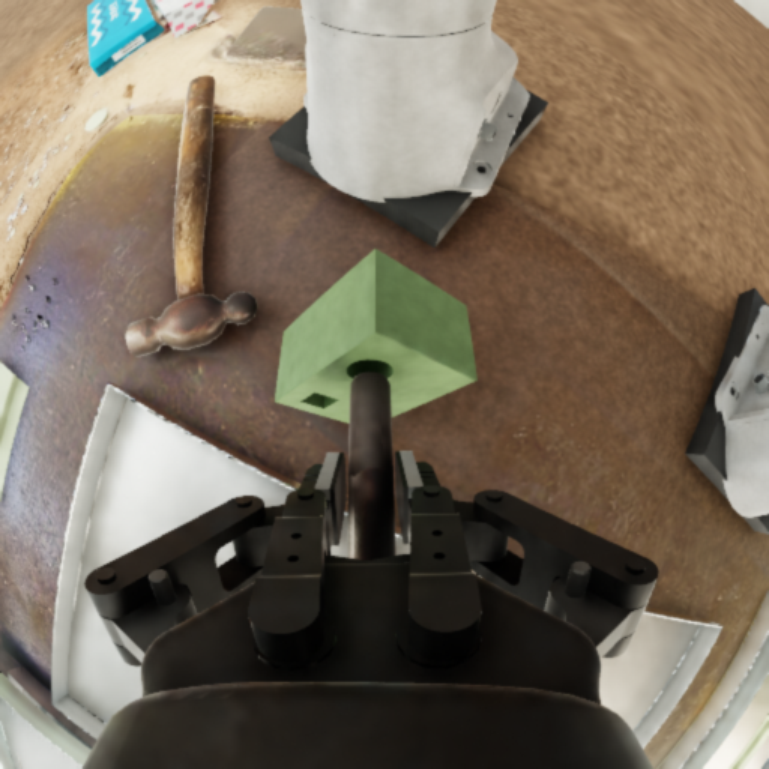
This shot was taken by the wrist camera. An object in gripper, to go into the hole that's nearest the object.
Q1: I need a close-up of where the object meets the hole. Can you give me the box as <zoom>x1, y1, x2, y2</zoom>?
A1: <zoom>290, 310, 490, 510</zoom>
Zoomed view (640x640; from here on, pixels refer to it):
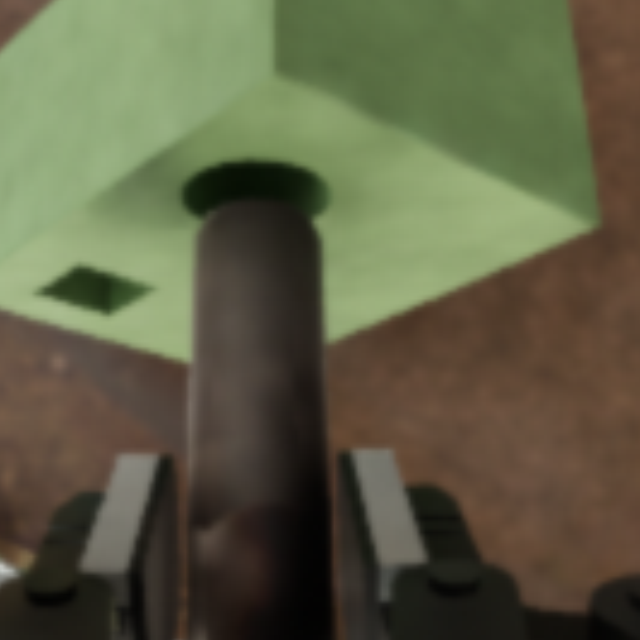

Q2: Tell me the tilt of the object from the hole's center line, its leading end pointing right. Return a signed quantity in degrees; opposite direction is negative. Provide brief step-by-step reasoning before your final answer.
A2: Leading end at (257, 224)
50 mm back along its center line: (259, 575)
If it were straight, that would be at (257, 576)
The difference has a component of 2.3 px right
At about 7.98 px/mm, that's 2.3 / 7.98 = 0.3 mm
Its tail end leans asin(0.3 / 50) = 0° that way
Answer: 0

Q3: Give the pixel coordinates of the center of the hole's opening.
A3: (256, 197)

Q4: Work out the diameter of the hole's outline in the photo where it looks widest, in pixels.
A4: 150

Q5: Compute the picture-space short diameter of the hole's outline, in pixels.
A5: 71

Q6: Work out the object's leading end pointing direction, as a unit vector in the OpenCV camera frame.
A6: [-0.02, -0.89, 0.45]

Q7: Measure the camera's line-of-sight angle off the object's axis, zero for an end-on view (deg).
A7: 62

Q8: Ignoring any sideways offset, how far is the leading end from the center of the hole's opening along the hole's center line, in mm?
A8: 2.5 mm

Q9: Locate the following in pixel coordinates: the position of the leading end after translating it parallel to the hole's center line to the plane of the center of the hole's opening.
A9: (257, 208)

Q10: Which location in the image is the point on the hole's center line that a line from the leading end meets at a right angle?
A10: (256, 213)
